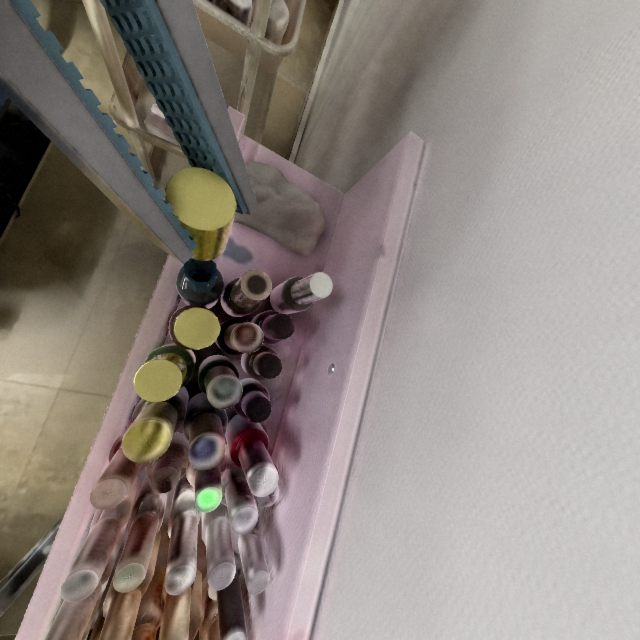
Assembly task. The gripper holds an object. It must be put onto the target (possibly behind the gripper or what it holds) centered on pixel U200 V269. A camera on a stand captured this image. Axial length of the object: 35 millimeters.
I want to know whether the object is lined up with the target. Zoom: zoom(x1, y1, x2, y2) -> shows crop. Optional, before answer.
zoom(150, 180, 270, 300)
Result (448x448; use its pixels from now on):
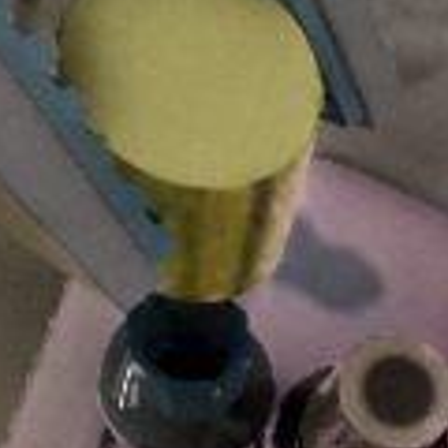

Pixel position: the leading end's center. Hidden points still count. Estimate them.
(193, 214)

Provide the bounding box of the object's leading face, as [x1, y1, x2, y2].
[91, 126, 287, 303]

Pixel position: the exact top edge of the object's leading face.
(195, 127)

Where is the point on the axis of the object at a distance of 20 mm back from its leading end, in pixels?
(194, 143)

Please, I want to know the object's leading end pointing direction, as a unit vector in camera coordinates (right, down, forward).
[-0.42, 0.06, 0.91]

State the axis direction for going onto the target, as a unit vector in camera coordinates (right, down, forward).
[-0.42, 0.04, 0.91]

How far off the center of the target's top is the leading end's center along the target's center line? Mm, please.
Hard to tell when looking along the axis: roughly 16 to 31 mm. A look from the side would settle it.

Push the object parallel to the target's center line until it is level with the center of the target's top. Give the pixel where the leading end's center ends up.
(192, 267)

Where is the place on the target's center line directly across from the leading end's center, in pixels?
(189, 293)

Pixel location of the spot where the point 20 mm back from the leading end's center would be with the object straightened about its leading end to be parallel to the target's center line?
(194, 146)

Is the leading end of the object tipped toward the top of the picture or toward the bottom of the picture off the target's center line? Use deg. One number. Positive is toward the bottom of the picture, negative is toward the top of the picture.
1

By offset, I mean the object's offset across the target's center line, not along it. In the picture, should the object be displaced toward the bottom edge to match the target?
Yes

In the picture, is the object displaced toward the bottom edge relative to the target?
No
